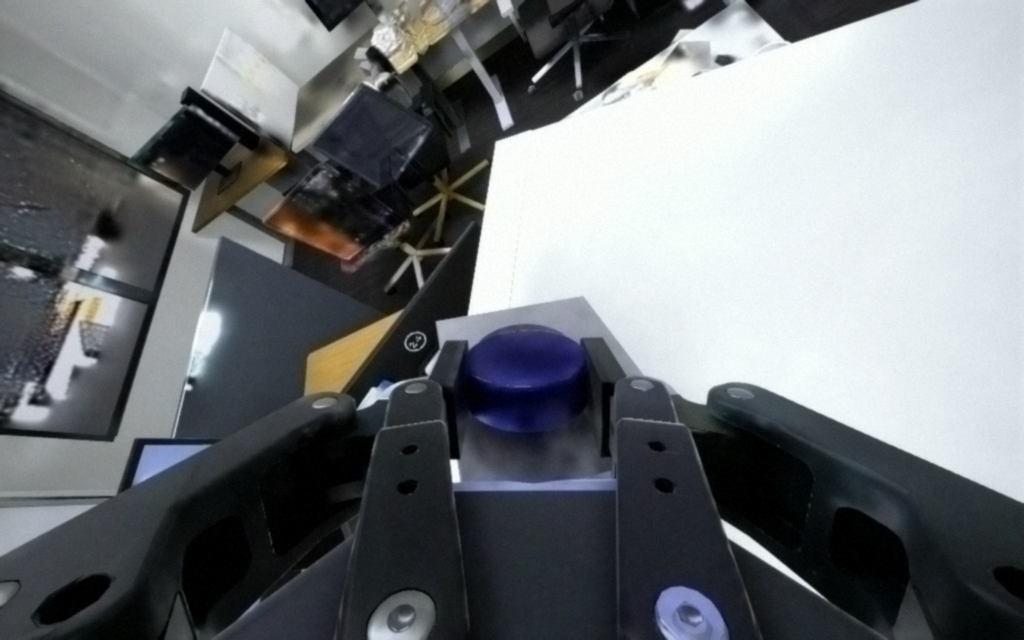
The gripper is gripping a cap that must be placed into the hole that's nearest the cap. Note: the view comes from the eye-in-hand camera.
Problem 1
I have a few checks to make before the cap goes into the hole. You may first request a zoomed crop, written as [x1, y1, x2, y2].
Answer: [310, 180, 770, 640]
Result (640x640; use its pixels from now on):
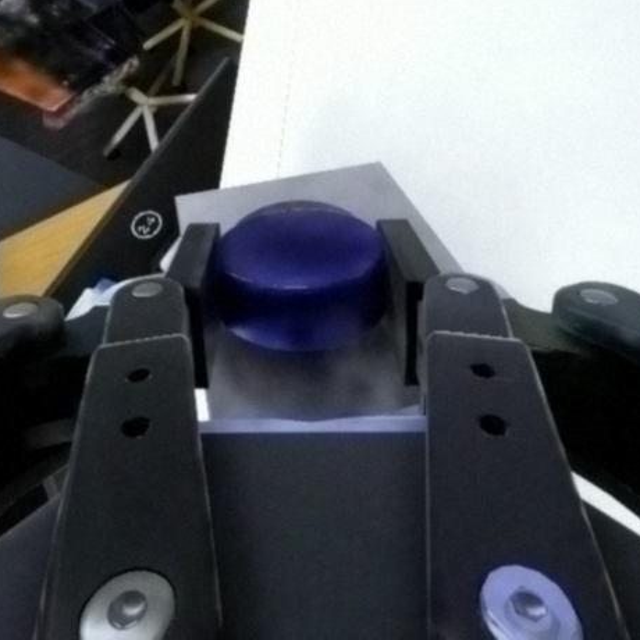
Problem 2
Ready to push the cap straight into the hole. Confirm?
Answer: Not yet. Tilt the cap's back end 12° nearer to the camera, pivoting on its leading end. Shift the cap 29 mm further from the camera. Then slide it straight in.
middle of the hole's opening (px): (298, 241)
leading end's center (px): (300, 299)
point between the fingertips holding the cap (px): (298, 258)
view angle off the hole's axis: 49°
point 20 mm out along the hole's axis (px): (297, 186)
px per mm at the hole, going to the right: 3.4
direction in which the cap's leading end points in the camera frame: [0.04, 0.92, 0.40]
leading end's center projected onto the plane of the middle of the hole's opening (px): (301, 316)
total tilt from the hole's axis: 12°
